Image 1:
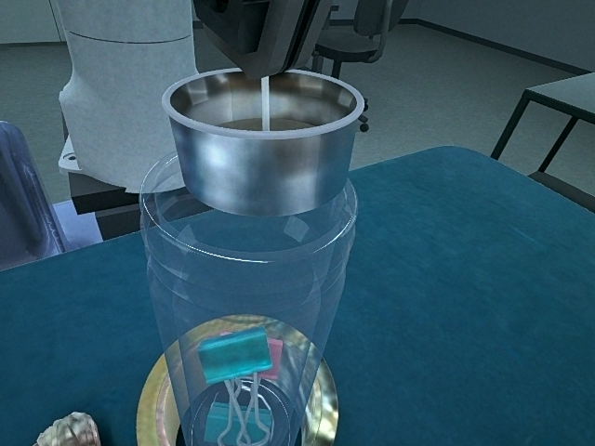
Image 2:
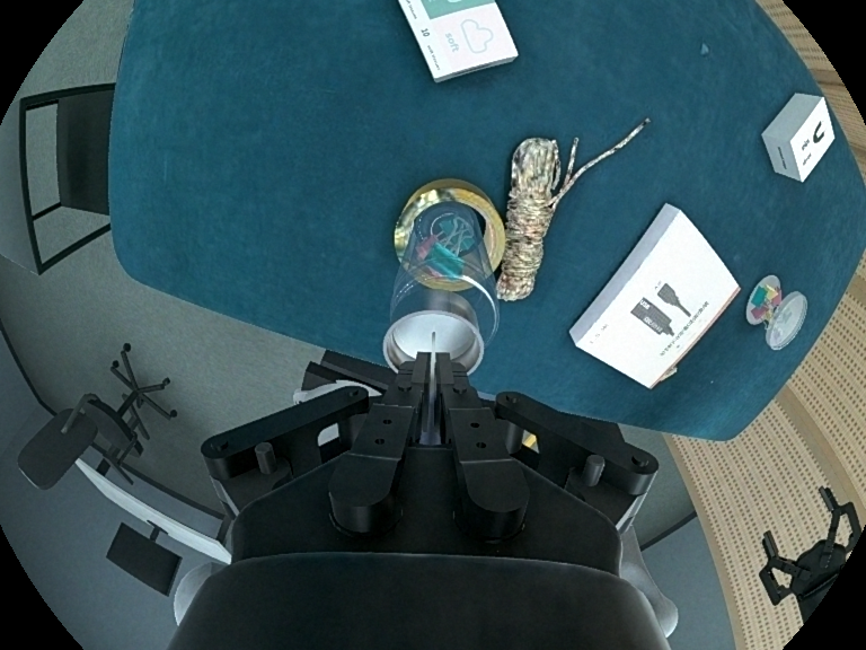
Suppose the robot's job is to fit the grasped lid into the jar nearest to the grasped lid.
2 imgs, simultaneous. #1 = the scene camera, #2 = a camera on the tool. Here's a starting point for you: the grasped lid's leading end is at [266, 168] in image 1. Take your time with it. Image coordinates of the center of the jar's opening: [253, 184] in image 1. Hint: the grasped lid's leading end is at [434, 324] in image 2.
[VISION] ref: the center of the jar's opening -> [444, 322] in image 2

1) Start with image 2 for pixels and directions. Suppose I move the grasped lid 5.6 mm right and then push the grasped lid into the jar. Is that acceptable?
No. Tilt the grasped lid's tail end 5° toward the camera, pivoting on its leading end. Then make that move, and slide it straight in.
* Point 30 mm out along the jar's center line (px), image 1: [258, 77]
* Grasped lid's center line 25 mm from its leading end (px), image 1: [265, 80]
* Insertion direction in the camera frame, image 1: [-0.12, 0.76, 0.64]
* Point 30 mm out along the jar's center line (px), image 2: [443, 356]
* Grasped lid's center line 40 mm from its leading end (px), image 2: [432, 379]
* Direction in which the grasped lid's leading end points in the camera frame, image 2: [0.02, -0.62, 0.78]
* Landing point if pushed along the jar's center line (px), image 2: [434, 322]
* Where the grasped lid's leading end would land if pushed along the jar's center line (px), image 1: [266, 176]
